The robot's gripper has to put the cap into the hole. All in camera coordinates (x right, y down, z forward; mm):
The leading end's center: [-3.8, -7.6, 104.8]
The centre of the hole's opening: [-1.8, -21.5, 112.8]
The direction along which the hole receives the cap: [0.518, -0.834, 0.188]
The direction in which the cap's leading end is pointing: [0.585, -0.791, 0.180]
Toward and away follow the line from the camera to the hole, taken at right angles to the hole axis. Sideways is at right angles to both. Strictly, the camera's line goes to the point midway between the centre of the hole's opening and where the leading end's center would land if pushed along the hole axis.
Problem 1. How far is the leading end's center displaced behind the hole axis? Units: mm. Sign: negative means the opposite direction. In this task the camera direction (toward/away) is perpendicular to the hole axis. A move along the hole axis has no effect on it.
-5.9

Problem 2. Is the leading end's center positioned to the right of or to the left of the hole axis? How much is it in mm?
Right, 5.1 mm

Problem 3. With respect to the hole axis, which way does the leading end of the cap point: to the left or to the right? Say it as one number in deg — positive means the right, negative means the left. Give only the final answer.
5
